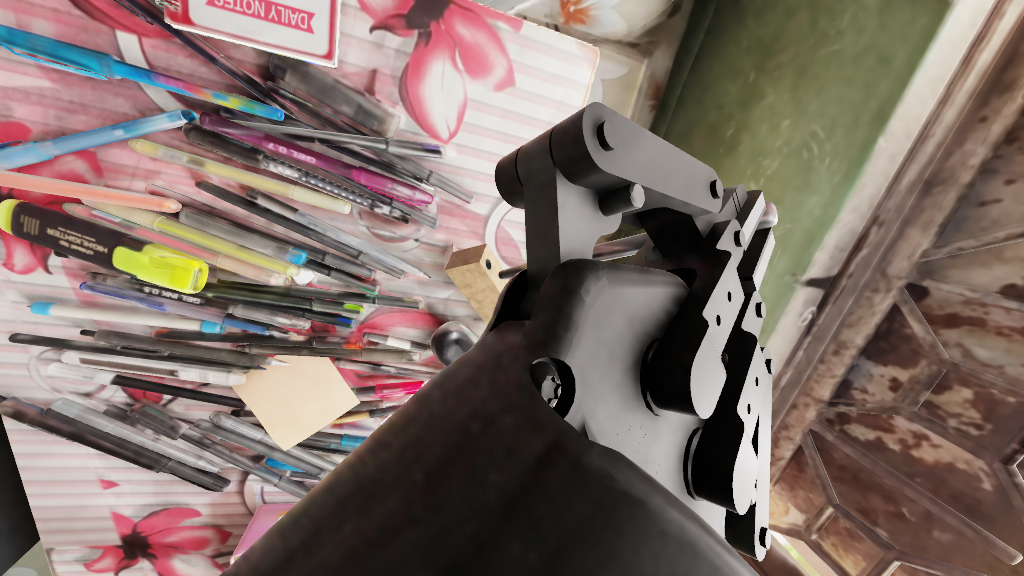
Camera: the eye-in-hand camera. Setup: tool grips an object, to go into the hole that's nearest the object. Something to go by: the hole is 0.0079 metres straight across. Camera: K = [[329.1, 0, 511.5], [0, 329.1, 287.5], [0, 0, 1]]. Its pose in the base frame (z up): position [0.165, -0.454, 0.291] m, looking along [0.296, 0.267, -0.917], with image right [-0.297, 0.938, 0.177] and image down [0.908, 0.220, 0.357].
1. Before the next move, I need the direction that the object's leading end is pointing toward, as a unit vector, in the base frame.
[0.53, -0.42, -0.74]
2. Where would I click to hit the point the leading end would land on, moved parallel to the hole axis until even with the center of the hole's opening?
[487, 278]
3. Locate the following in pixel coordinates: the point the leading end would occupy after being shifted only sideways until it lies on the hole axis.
[501, 261]
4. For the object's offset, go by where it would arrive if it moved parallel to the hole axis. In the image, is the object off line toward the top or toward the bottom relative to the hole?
Toward the bottom
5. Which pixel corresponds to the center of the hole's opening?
[488, 264]
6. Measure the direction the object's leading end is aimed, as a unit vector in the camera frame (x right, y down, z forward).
[-0.68, 0.12, 0.72]
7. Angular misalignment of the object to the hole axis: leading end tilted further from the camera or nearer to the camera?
further
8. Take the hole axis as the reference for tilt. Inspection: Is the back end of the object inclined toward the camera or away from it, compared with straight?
The back end is inclined 20° toward the camera.
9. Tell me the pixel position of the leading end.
[500, 275]
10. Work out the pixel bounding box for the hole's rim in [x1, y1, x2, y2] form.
[485, 259, 491, 269]
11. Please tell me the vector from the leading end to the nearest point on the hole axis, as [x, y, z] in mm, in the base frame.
[-8.2, -0.8, -7.5]
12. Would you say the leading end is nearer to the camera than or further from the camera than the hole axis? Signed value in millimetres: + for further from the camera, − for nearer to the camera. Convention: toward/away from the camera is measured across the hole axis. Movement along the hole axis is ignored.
-5
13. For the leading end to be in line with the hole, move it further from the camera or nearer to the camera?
further
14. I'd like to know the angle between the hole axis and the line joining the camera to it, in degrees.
60°
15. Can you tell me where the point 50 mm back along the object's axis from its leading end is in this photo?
[555, 263]
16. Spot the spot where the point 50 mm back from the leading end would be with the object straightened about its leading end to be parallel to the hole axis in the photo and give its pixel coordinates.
[567, 262]
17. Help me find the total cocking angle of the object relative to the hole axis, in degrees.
20°
